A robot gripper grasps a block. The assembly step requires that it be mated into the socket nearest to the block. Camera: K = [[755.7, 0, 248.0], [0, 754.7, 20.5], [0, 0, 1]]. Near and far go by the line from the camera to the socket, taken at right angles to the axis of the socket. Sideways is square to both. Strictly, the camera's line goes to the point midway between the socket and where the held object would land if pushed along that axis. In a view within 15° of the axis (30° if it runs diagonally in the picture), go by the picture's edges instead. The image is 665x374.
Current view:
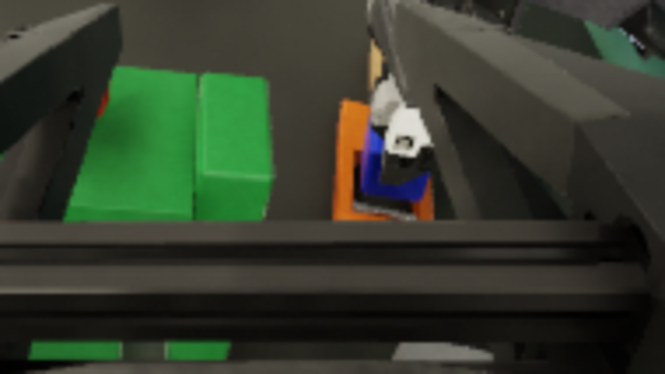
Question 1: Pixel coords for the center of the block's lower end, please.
(390, 177)
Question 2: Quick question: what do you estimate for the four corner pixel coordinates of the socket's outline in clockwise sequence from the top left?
(354, 148), (417, 162), (420, 225), (351, 211)
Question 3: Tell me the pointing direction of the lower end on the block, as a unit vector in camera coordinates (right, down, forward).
[-0.06, 0.81, 0.58]
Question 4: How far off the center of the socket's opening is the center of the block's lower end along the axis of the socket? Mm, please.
Unclear at this size: about 0 to 44 mm. A closer look would settle it.
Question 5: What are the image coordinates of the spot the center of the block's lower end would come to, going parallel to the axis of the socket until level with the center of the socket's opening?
(386, 188)
